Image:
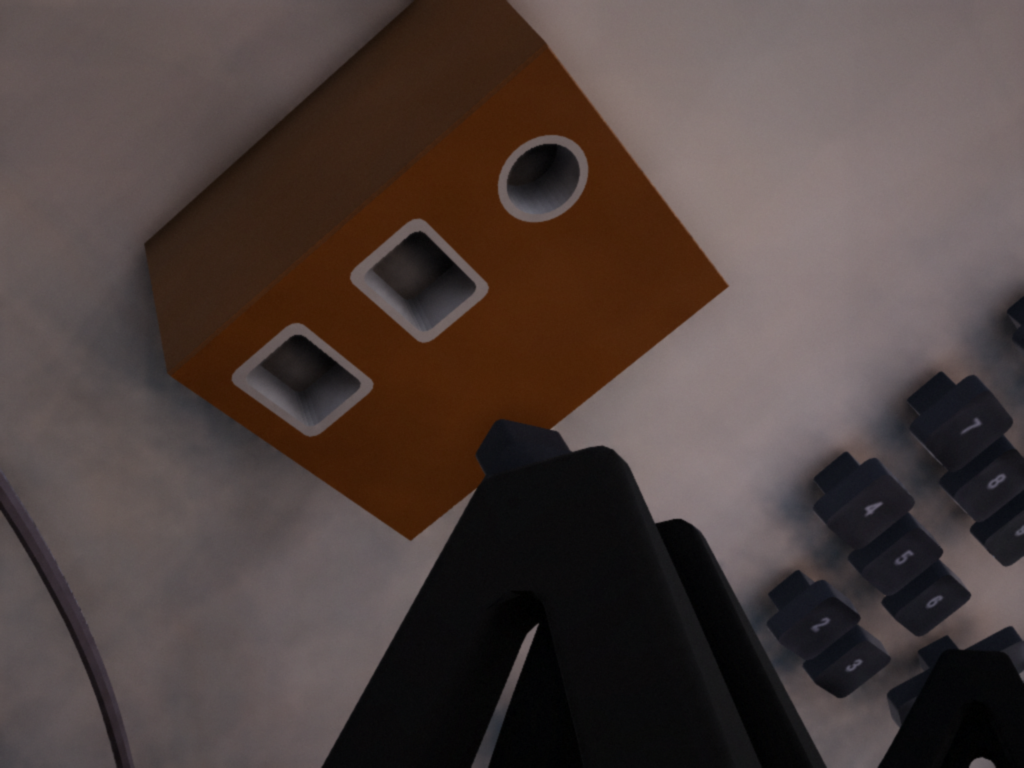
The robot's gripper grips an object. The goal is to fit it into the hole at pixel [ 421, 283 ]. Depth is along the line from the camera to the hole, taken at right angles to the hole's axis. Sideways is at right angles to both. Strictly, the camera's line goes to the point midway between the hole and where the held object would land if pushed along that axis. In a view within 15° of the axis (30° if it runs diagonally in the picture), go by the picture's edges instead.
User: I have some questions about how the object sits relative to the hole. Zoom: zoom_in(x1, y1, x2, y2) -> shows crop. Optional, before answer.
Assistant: zoom_in(240, 160, 590, 510)
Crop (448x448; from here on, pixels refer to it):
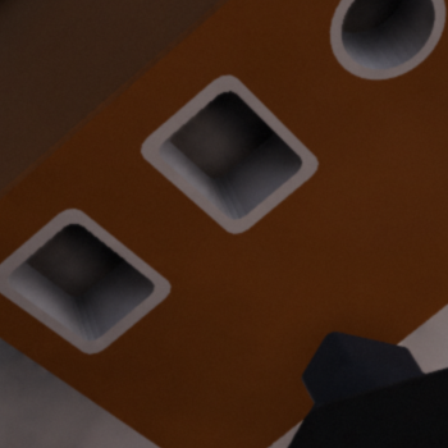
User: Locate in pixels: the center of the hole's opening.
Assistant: (232, 157)
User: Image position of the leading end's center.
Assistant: (355, 365)
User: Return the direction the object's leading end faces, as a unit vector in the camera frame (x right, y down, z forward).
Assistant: [-0.36, -0.59, 0.73]
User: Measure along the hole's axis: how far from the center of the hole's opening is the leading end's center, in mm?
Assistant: 20.4 mm
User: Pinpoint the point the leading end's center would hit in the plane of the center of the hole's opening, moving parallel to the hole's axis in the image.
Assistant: (283, 226)
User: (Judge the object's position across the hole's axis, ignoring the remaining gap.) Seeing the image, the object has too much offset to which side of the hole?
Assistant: The right
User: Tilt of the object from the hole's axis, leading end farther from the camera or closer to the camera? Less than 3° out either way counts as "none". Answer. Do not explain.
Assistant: none
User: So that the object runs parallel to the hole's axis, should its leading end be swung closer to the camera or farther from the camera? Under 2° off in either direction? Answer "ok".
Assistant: ok
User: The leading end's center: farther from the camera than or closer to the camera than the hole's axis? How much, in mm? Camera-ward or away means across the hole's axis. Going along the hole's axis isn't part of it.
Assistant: Farther, 9.7 mm
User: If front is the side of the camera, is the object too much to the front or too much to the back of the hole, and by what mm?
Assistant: Too much to the back, 9.7 mm.
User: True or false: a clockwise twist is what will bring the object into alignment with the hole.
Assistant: True
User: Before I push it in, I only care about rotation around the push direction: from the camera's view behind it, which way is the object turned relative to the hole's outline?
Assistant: Counterclockwise
